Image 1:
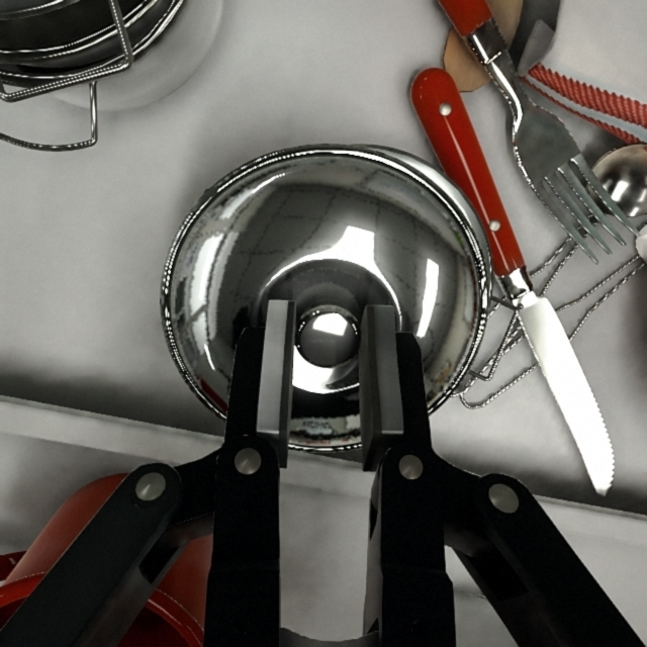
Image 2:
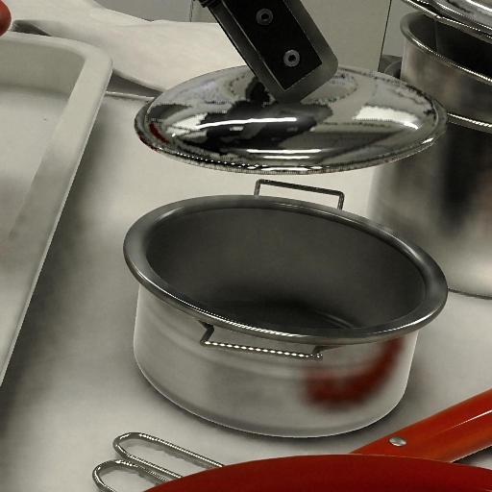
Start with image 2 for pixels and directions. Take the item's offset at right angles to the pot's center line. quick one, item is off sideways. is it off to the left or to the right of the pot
to the left
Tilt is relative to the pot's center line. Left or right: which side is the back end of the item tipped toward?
Left
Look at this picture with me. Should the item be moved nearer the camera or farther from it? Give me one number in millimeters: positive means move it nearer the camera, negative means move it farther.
+14.1 mm
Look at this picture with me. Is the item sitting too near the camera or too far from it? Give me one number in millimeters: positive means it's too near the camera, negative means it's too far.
-14.1 mm
